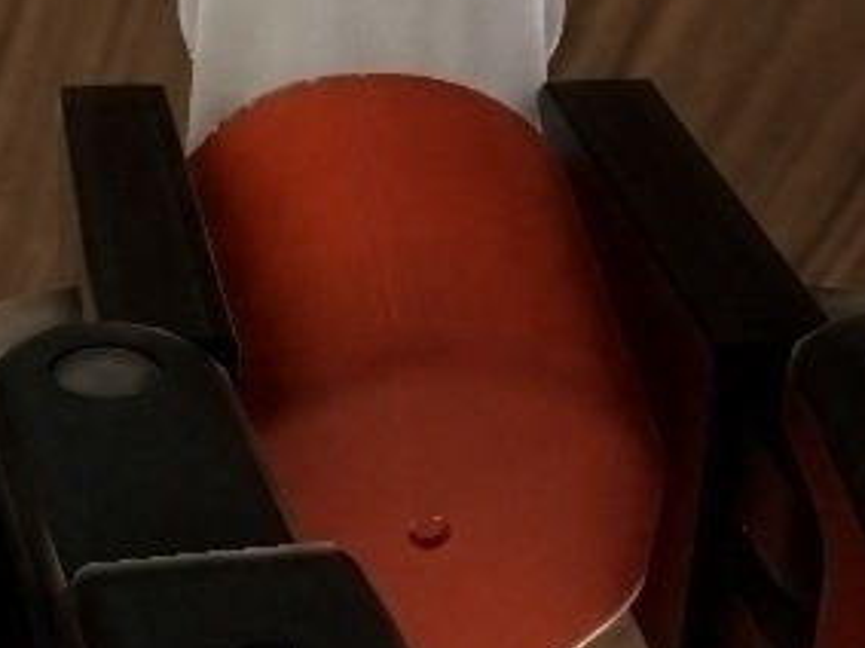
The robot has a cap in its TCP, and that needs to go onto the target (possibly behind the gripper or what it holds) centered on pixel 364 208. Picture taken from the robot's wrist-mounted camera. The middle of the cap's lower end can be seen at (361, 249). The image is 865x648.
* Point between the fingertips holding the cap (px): (342, 225)
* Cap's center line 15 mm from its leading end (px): (398, 405)
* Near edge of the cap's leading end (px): (358, 71)
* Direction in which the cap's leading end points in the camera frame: [0.04, -0.56, 0.83]
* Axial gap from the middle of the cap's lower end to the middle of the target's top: 3.9 mm
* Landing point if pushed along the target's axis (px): (361, 205)

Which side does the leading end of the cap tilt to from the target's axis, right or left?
Left

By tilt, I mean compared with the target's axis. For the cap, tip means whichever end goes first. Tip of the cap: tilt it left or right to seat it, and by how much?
Right by 9°

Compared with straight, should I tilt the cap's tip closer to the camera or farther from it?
Closer to the camera.

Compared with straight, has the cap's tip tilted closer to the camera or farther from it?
Farther from the camera.

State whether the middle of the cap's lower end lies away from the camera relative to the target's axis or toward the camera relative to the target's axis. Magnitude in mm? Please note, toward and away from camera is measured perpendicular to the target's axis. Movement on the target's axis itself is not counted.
Toward, 0.3 mm
